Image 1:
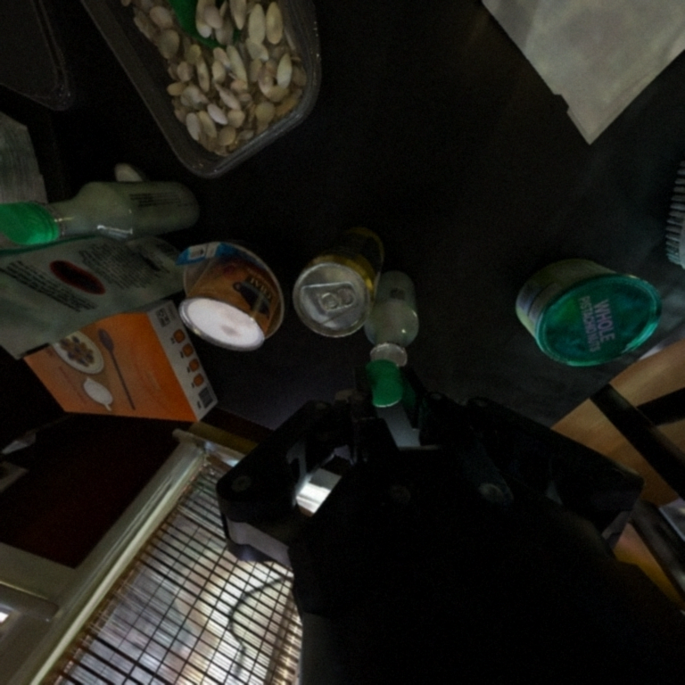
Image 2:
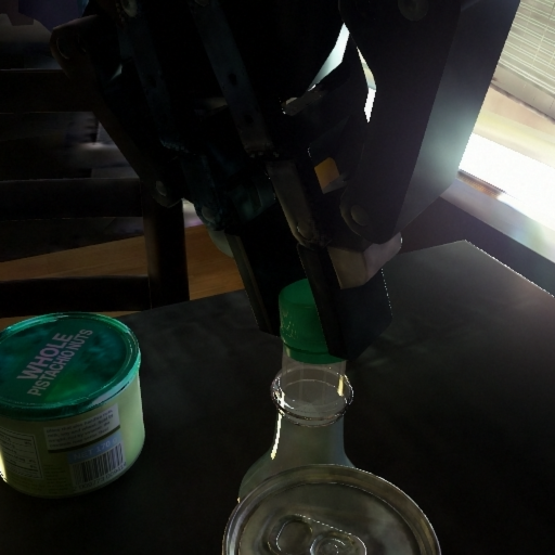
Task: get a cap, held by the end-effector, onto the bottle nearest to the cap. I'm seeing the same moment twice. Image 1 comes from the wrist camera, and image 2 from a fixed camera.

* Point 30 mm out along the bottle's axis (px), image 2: (320, 265)
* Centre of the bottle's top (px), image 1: (387, 371)

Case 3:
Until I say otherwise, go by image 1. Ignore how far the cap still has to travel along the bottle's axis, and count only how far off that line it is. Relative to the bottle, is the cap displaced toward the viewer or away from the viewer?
Toward the viewer

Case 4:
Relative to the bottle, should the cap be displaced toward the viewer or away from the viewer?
Away from the viewer
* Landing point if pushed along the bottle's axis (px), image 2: (323, 357)
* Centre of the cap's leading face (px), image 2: (324, 345)
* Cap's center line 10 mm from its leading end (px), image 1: (382, 383)

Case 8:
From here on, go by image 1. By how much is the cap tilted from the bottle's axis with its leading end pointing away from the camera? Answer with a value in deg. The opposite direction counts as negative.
-2.2

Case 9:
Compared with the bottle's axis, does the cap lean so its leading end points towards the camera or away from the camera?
Towards

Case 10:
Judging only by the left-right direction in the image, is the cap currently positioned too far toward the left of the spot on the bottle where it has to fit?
Yes

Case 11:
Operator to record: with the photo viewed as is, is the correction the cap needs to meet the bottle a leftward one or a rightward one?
Rightward
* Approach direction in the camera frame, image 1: [0.19, -0.51, 0.84]
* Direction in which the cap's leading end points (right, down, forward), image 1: [-0.02, -0.55, 0.83]
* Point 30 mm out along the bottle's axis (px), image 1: (385, 402)
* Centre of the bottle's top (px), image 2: (314, 349)
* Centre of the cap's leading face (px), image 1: (380, 373)

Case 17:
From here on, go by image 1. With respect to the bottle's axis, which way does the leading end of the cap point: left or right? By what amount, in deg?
12.1 degrees left

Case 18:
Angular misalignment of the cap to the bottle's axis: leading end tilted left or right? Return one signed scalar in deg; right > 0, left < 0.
-12.1
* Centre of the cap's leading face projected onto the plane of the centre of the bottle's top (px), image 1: (380, 369)
